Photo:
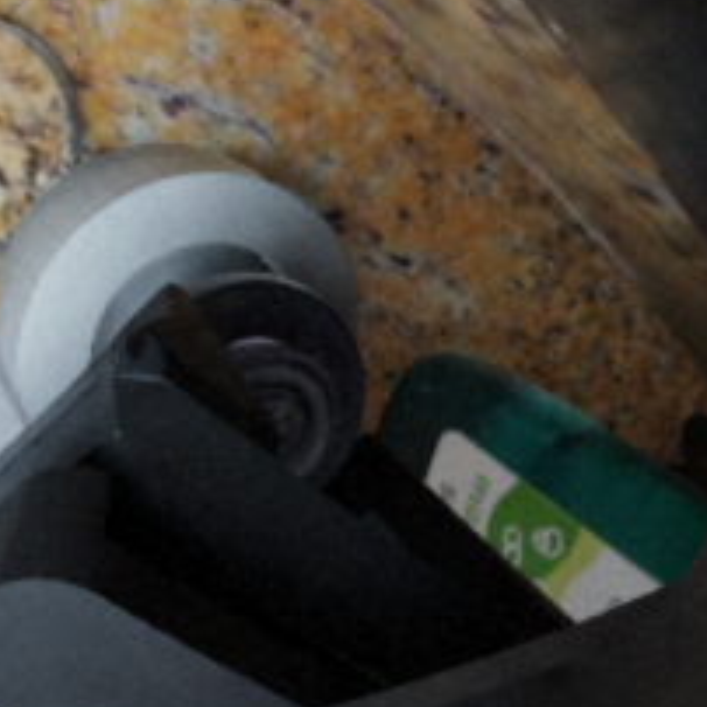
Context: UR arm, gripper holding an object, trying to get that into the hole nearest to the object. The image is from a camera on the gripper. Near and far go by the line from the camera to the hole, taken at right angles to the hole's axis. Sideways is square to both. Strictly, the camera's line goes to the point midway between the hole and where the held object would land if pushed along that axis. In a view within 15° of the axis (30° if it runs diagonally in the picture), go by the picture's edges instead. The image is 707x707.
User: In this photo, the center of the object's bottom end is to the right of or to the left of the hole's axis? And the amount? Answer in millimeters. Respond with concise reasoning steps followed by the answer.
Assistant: Leading end at (242, 397), hole at (200, 352)
Gap along the axis ≈ 23.0 mm
Pushed straight in, it lands at (199, 351)
Its miss has a component of 0.1 px left
Scale that way ≈ 4.56 px/mm
Offset = 0.1 / 4.56 = 0.0 mm
=> 0.0 mm

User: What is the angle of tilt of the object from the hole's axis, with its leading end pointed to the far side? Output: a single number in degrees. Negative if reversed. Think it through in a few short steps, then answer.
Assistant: Leading end at (242, 397)
10 mm back along its center line: (258, 409)
If it were straight, that would be at (263, 419)
The difference has a component of 9.5 px to the near side
At about 4.19 px/mm, that's 9.5 / 4.19 = 2.3 mm
Its rear end leans asin(2.3 / 10) = 13° that way, so its leading end points to the far side
=> 13

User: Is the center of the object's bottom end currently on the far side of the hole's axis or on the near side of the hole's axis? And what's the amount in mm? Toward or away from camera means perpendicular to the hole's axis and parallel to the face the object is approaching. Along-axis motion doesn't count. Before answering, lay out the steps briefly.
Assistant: Leading end at (242, 397), hole at (200, 352)
Gap along the axis ≈ 23.0 mm
Pushed straight in, it lands at (199, 351)
Its miss has a component of 1.3 px to the near side
Scale that way ≈ 3.86 px/mm
Offset = 1.3 / 3.86 = 0.3 mm
=> Near side, 0.3 mm

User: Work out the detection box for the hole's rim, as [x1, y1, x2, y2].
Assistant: [89, 242, 303, 453]

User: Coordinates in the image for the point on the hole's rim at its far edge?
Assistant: (263, 419)

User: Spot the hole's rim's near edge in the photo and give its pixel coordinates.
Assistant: (130, 276)

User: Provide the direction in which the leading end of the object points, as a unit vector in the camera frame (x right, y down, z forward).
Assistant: [-0.26, -0.03, 0.97]

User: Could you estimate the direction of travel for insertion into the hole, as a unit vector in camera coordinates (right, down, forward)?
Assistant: [-0.35, -0.24, 0.90]

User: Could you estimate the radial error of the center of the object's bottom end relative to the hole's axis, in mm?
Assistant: 0.3 mm
